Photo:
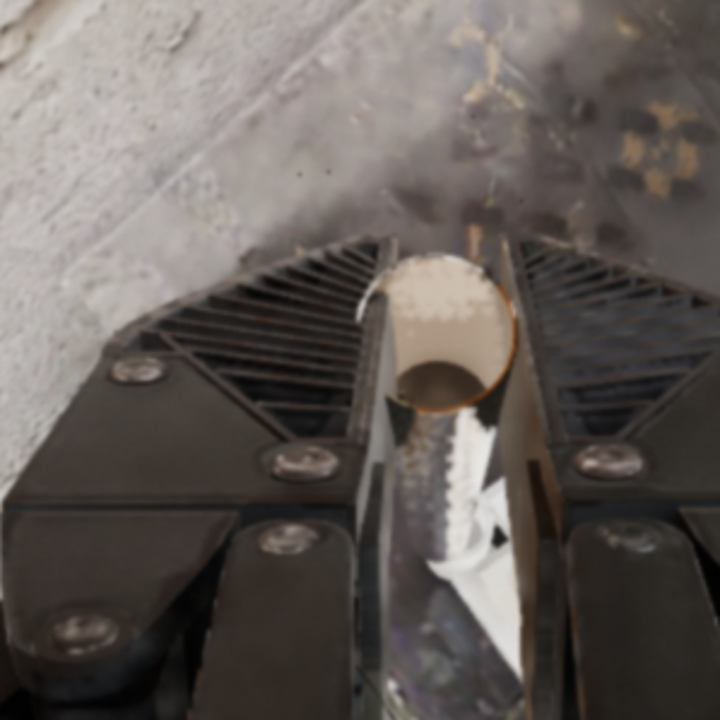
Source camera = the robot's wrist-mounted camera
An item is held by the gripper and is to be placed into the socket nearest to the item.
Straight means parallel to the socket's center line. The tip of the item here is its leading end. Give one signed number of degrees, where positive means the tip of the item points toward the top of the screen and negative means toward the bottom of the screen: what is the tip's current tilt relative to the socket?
4.0

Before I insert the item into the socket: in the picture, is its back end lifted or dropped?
Dropped

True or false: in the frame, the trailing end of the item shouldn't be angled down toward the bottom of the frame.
True

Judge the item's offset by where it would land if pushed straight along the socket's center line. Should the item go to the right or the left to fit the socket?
It should go to the right.

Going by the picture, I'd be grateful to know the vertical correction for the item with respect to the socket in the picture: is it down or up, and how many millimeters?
Up, 3.9 mm
